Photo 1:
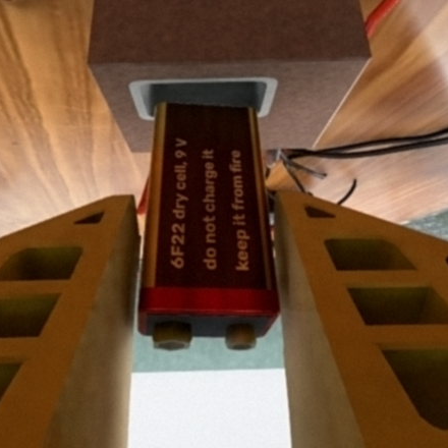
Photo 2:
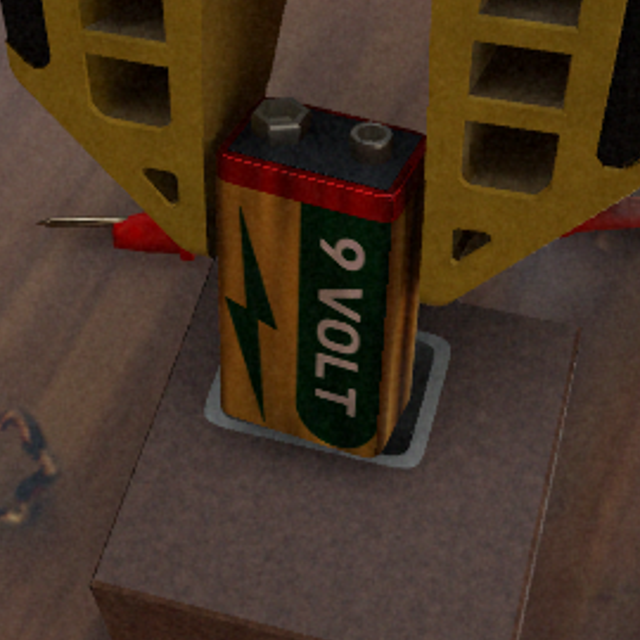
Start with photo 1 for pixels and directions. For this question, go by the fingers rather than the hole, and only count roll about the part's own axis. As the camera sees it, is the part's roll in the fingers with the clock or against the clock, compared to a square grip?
with the clock
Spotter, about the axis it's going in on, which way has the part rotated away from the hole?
Clockwise
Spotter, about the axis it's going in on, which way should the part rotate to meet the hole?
Counterclockwise
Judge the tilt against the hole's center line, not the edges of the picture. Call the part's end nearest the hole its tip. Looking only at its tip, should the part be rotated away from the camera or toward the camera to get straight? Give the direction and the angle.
Toward the camera, 17°
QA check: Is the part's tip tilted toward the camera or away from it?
The tip is tilted 17° away from the camera.
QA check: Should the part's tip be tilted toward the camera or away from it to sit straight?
The tip should be tilted 17° toward the camera.
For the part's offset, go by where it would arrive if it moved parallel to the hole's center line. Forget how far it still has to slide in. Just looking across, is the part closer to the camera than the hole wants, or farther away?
farther away
